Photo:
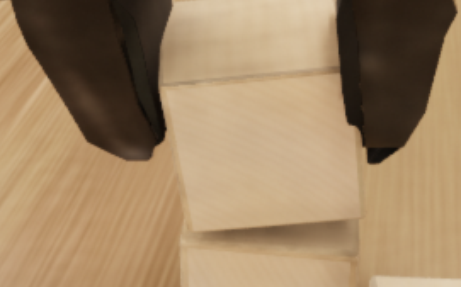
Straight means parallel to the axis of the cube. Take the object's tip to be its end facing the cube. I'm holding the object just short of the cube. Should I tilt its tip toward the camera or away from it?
Toward the camera.

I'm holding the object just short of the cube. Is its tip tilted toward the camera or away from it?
Away from the camera.

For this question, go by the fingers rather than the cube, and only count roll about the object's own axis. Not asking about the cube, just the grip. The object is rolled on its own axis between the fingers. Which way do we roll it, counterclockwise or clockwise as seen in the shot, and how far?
Clockwise, 9°

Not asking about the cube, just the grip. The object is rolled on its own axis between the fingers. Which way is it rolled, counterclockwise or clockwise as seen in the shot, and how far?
Counterclockwise, 9°

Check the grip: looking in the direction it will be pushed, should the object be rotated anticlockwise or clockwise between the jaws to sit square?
It should be rotated clockwise between the jaws.

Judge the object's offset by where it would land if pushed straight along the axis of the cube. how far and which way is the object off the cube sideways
1 mm left

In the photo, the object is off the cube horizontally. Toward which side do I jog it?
The right side

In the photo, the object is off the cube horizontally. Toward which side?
The left side

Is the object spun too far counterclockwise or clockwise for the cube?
Counterclockwise

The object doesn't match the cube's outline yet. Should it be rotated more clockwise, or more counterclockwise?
It should be rotated more clockwise.

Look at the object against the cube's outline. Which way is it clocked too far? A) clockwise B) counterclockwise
B

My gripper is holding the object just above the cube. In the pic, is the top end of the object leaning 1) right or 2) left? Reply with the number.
2
